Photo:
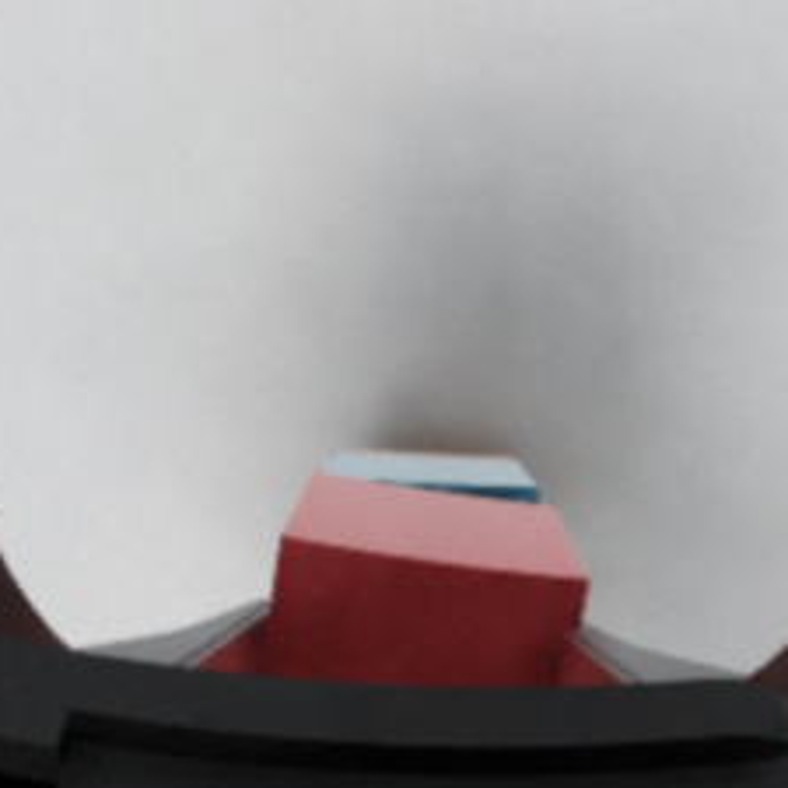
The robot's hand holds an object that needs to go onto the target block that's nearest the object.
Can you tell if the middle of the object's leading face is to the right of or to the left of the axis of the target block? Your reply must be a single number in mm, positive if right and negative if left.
-1.9
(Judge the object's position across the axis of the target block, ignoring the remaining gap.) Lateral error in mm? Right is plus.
-1.9 mm
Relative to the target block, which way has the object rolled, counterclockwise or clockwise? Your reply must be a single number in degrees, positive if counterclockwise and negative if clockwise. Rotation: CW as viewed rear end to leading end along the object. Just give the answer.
-6
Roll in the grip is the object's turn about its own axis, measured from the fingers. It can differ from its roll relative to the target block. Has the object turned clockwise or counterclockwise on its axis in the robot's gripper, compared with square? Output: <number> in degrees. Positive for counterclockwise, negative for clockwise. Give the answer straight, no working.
-7
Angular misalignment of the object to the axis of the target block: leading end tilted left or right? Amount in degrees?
1° right
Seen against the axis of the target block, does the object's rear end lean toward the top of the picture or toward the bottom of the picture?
down
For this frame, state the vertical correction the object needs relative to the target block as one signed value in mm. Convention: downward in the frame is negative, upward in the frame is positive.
-2.1 mm
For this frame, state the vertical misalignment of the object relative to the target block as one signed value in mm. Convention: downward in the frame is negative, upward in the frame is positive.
+2.1 mm
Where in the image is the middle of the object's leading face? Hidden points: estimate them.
(413, 600)
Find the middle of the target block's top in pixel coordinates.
(423, 586)
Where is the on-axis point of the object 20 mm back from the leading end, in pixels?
(412, 643)
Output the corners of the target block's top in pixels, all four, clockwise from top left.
(319, 475), (540, 486), (527, 687), (307, 677)
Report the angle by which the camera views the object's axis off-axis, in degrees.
20
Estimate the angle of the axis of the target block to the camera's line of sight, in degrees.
14
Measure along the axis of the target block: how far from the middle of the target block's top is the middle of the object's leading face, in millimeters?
Unclear from nearly end-on: probably 14 to 35 mm. A look from the side would help.
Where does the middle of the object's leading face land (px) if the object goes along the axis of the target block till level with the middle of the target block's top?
(413, 575)
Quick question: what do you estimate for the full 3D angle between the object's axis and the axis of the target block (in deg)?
5
